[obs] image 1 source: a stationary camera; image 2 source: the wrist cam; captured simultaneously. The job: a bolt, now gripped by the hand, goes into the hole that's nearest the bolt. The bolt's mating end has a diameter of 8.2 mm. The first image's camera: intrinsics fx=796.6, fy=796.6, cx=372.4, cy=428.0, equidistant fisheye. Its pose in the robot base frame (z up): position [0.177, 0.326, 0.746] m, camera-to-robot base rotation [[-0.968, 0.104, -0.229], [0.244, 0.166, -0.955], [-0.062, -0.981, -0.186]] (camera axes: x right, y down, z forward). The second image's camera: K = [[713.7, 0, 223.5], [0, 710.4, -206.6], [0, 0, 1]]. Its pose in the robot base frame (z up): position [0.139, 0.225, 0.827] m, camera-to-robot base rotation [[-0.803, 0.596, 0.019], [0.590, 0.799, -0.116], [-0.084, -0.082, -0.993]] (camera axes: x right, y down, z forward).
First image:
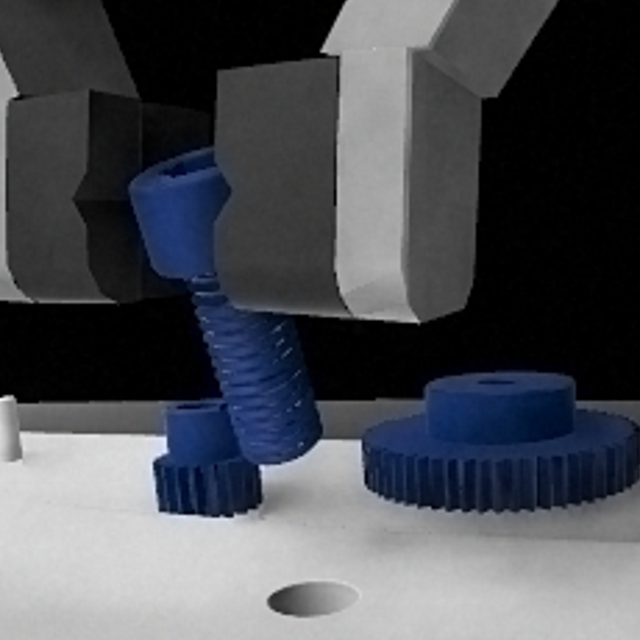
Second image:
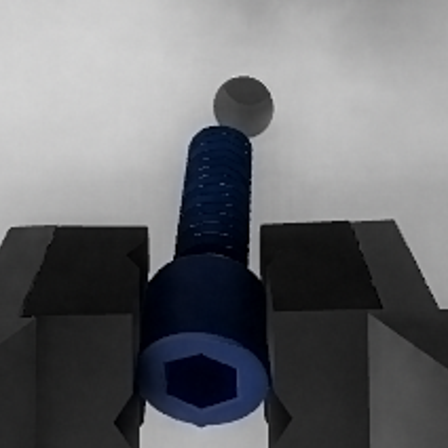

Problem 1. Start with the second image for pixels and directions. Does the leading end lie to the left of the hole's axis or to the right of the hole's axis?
left
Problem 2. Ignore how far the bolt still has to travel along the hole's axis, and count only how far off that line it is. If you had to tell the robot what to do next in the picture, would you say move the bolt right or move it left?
I'd say move it right.
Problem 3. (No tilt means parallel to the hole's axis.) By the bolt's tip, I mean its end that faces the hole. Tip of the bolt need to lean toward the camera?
No
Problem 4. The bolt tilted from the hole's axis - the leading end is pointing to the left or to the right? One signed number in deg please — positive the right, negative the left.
-5
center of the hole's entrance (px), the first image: (313, 596)
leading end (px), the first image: (282, 440)
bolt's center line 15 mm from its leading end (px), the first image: (240, 300)
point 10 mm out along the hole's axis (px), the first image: (304, 501)
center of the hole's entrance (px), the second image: (243, 107)
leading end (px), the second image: (220, 147)
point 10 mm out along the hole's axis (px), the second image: (239, 132)
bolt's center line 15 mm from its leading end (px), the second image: (211, 253)
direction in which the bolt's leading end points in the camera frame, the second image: [0.06, -0.31, 0.95]
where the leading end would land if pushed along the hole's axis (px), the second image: (230, 104)
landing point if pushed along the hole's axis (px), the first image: (296, 593)
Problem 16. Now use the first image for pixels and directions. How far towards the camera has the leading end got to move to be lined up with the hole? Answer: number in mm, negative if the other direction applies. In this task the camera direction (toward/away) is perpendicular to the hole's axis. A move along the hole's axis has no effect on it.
1.3
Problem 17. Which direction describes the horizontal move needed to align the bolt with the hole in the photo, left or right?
Right
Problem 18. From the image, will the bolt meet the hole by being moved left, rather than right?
No
